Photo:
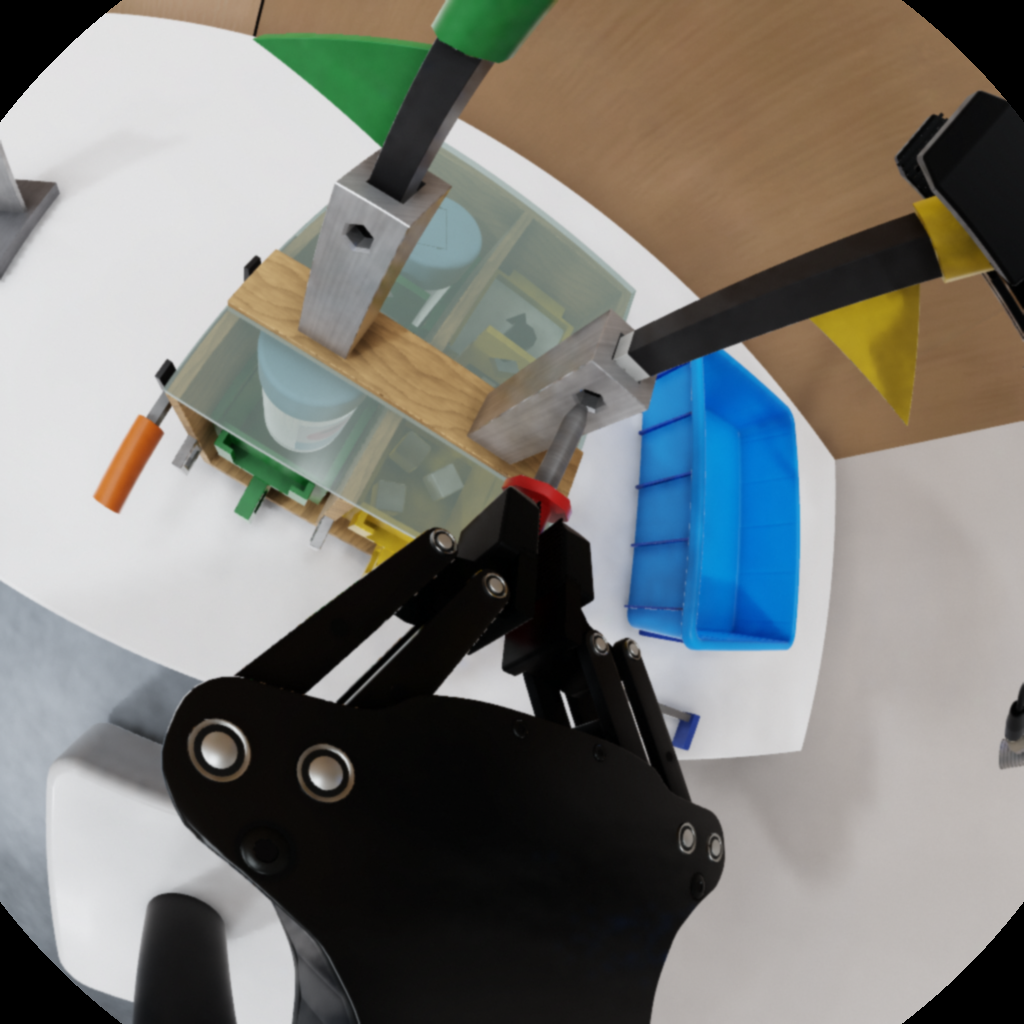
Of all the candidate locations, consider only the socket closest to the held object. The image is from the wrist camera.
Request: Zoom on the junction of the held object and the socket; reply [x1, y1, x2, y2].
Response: [520, 380, 660, 520]
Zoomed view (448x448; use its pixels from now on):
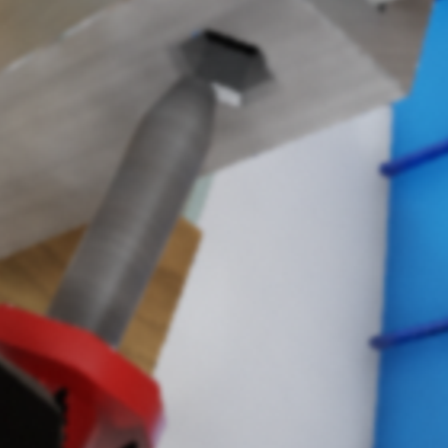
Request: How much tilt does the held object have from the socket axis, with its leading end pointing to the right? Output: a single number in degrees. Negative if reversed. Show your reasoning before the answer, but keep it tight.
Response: Leading end at x=198, y=85
20 mm back along its center line: x=101, y=288
If it were straight, that would be at x=121, y=292
The difference has a component of 19.6 px to the left
At about 13.45 px/mm, that's 19.6 / 13.45 = 1.5 mm
Its tail end leans asin(1.5 / 20) = 4° that way, so its leading end points to the right
Final answer: 4
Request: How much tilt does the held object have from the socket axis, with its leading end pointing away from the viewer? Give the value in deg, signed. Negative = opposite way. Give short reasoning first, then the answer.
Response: If it were straight, the held object would be seen about 55° from end-on
It's seen about 57° from end-on
Its tail end leans 57 - 55 = 2° away from the viewer, so its leading end points toward the viewer
Final answer: -2
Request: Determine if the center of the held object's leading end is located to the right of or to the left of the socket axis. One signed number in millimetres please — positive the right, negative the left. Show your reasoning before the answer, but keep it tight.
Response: Leading end at x=198, y=85, socket at x=222, y=67
Gap along the axis ≈ 1.9 mm
Pushed straight in, it lands at x=205, y=68
Its miss has a component of 16.3 px to the left
Scale that way ≈ 12.35 px/mm
Offset = 16.3 / 12.35 = 1.3 mm
Final answer: -1.3
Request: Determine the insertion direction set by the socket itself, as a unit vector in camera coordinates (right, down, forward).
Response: [0.36, -0.87, 0.33]
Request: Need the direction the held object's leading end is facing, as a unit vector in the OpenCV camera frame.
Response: [0.43, -0.85, 0.30]
